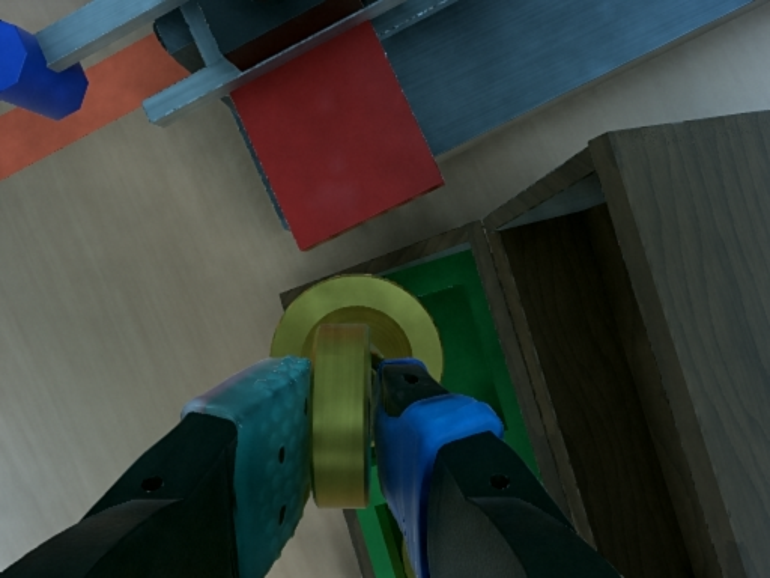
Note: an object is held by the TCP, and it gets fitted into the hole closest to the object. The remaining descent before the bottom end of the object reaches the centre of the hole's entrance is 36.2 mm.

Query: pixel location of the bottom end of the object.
(357, 357)
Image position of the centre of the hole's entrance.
(412, 376)
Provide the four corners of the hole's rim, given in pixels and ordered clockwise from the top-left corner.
(319, 325), (463, 281), (509, 430), (362, 469)
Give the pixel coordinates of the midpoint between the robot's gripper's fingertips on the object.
(345, 383)
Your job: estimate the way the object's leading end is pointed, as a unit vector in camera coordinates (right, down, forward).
[0.00, -0.05, 1.00]
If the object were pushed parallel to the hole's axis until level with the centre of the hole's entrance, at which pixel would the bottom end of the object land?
(381, 344)
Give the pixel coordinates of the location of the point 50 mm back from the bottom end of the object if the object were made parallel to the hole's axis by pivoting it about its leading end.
(301, 388)
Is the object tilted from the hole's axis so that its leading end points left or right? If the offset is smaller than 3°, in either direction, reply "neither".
Left
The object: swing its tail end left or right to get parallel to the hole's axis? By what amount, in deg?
Left, 9°
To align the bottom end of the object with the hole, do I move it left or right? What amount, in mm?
Right, 8.9 mm
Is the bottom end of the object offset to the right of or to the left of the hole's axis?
Left
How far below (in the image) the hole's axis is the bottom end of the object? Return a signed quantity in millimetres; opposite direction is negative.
-9.0
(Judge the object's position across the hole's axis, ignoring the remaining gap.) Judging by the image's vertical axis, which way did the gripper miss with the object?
Up
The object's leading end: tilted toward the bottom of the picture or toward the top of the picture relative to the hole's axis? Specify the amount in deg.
Up, 3°
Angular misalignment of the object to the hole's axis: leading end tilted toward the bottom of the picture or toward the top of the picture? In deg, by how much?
Up, 3°
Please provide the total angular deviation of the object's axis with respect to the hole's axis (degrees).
9°
